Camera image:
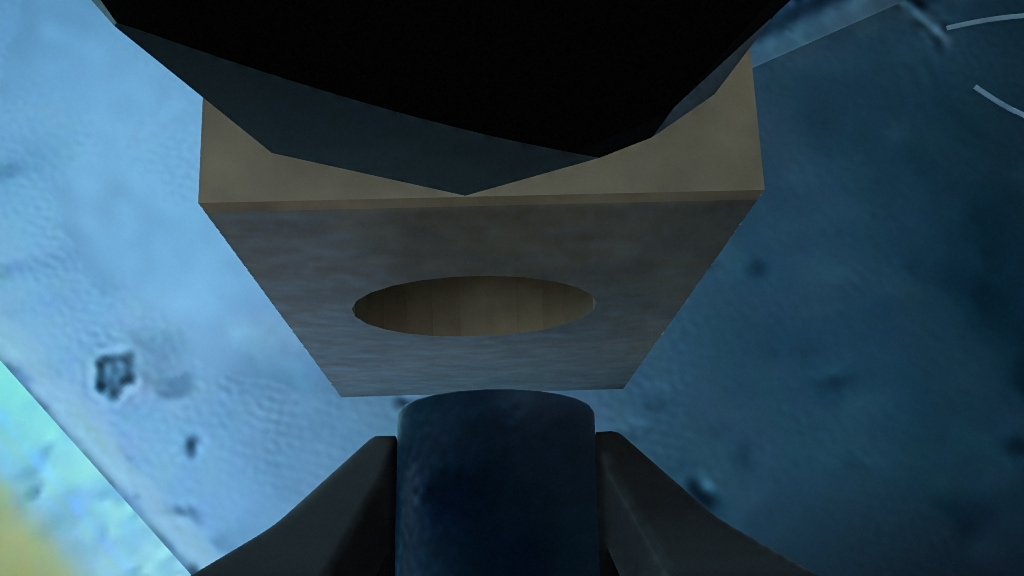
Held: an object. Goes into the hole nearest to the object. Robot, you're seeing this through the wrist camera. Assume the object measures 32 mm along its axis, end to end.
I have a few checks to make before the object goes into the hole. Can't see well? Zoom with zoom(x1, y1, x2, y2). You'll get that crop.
zoom(190, 66, 700, 576)
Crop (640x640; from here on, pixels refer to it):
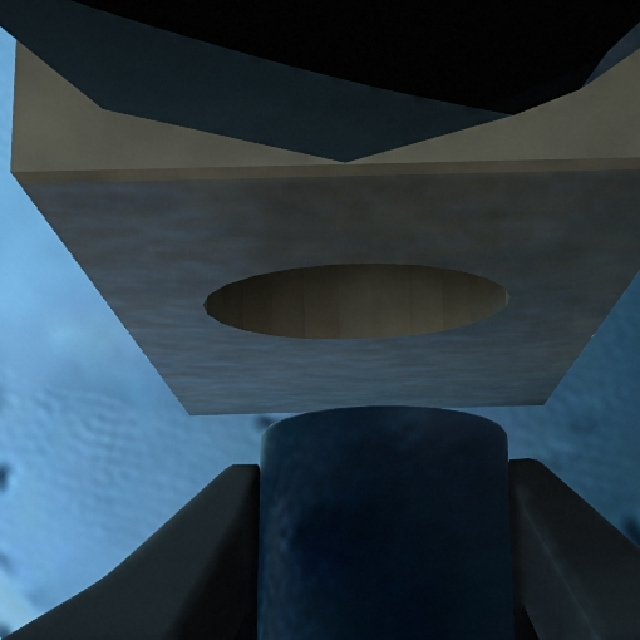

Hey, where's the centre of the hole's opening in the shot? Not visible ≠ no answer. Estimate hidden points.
(357, 305)

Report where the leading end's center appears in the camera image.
(384, 433)

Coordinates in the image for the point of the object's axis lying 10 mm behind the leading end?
(384, 536)

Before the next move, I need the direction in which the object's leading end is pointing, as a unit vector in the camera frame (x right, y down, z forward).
[-0.01, -0.94, 0.33]

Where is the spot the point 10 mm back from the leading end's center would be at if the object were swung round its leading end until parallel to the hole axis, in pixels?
(387, 537)

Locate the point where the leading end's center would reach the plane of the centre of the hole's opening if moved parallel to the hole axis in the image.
(380, 324)

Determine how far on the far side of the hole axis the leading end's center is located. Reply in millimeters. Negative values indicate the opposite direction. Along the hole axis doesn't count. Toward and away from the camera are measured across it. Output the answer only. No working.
7.7

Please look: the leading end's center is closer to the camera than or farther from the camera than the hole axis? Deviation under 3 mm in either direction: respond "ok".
farther

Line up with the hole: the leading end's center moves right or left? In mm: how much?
2.2 mm left

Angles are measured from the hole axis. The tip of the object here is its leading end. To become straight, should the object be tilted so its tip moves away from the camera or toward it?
It should be tilted so its tip moves toward the camera.
